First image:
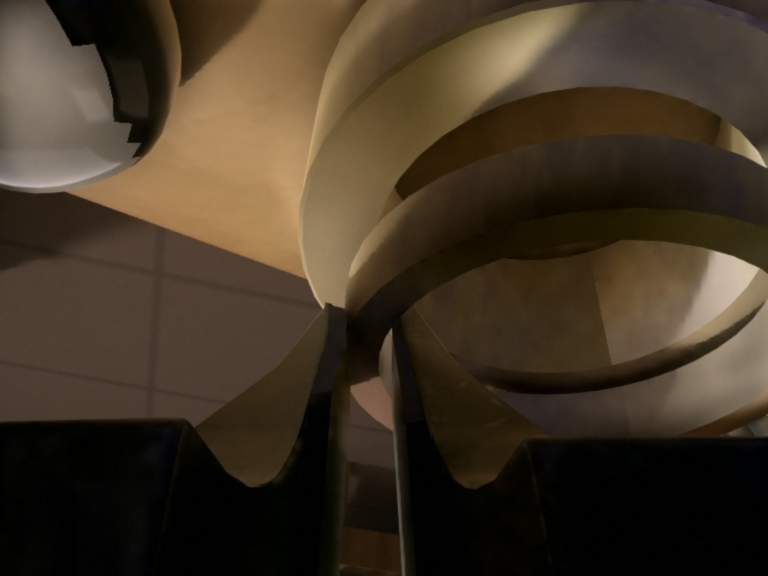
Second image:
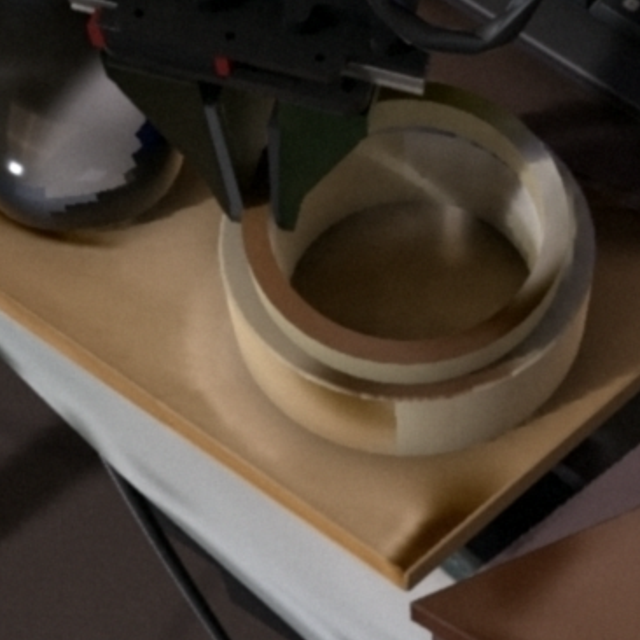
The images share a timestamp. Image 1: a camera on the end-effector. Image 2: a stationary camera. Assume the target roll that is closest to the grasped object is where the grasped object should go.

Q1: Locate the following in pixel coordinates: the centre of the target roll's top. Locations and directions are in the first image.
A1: [567, 256]
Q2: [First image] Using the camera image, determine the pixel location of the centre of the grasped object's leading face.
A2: [570, 304]
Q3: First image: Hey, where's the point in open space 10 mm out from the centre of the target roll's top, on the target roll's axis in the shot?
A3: [573, 292]
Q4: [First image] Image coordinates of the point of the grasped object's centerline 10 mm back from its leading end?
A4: [577, 346]
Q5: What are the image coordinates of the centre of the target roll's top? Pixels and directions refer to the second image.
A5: [412, 237]
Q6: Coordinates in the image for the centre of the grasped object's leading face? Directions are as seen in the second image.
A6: [410, 239]
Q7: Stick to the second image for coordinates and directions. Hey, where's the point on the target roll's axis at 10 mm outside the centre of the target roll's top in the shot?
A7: [412, 219]
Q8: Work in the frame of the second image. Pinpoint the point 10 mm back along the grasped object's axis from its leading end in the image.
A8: [409, 224]
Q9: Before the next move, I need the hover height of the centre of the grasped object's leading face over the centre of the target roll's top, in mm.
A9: 8
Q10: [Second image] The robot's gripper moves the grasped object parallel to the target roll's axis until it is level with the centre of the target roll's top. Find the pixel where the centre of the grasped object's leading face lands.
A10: [410, 253]
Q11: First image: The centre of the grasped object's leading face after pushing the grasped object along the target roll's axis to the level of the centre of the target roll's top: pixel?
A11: [565, 275]
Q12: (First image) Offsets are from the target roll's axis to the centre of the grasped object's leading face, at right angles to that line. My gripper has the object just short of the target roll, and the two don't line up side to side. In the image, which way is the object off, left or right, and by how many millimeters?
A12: Left, 1 mm
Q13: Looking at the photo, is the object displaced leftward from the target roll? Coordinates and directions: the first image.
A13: Yes
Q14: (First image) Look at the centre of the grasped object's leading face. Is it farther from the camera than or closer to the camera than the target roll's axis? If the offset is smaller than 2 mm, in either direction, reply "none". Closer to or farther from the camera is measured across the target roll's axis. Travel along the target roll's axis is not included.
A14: Farther
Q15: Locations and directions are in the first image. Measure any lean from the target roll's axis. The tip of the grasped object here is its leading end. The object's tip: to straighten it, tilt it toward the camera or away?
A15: Away, by 7°.
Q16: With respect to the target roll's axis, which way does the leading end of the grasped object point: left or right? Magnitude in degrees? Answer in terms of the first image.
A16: 1° right
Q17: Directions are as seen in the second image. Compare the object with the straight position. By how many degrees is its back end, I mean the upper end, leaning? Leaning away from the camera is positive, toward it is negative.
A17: -7°
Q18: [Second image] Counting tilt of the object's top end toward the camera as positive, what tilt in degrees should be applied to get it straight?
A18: -7°
